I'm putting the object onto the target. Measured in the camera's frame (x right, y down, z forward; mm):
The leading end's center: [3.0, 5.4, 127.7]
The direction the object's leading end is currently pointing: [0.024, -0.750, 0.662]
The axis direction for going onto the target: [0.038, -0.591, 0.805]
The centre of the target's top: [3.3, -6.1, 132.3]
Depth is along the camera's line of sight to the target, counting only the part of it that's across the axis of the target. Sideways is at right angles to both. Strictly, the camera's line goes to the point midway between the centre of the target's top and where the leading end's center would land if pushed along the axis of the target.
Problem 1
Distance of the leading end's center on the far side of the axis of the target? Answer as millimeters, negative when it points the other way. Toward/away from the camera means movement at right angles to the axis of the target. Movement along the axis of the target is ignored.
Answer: +6.6
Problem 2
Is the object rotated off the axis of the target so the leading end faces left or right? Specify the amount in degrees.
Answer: Left, 1°
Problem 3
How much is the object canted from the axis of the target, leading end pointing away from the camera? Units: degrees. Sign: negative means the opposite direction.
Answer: -12
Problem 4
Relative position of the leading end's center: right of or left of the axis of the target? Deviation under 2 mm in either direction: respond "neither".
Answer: neither
